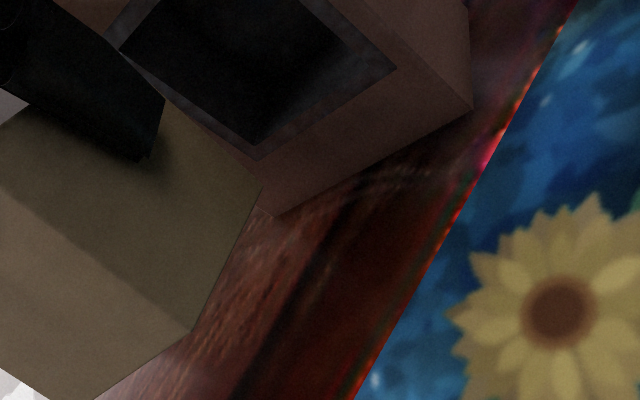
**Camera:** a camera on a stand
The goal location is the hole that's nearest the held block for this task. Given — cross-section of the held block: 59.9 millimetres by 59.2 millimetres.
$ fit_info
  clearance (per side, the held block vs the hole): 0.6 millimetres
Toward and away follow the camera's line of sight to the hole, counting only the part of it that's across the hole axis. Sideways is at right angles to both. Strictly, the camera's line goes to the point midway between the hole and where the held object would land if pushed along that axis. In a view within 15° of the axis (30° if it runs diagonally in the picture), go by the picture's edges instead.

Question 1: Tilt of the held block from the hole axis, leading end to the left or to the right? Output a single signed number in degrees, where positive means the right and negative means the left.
+10

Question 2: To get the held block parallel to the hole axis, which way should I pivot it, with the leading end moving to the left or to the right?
Left

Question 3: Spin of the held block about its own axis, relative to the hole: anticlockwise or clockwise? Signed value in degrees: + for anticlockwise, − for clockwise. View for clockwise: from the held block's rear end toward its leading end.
+2

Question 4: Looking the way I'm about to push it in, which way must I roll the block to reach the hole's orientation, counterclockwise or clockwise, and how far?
Clockwise, 2°.

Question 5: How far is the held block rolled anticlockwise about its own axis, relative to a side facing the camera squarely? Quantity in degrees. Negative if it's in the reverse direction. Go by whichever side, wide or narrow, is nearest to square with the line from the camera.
-3

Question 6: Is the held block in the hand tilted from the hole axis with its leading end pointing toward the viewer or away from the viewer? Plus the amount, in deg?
Away, 14°

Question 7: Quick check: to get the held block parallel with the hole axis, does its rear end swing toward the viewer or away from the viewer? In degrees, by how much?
Away, 14°

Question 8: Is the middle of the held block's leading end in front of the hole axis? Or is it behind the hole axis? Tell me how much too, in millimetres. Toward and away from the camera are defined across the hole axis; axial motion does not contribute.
Behind, 28.9 mm

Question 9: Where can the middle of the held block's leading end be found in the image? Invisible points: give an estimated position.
(139, 174)

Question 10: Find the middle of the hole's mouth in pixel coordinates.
(240, 58)

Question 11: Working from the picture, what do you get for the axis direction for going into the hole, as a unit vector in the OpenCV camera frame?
[0.13, -0.79, 0.60]

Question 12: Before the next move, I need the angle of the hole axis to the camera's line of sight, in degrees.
41°

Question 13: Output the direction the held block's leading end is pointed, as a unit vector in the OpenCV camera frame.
[0.18, -0.56, 0.80]

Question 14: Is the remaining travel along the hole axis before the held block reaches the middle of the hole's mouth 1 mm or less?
No

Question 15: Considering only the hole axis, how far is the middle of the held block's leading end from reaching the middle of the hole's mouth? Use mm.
38.0 mm

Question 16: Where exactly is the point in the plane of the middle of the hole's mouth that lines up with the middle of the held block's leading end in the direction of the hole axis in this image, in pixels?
(173, 94)
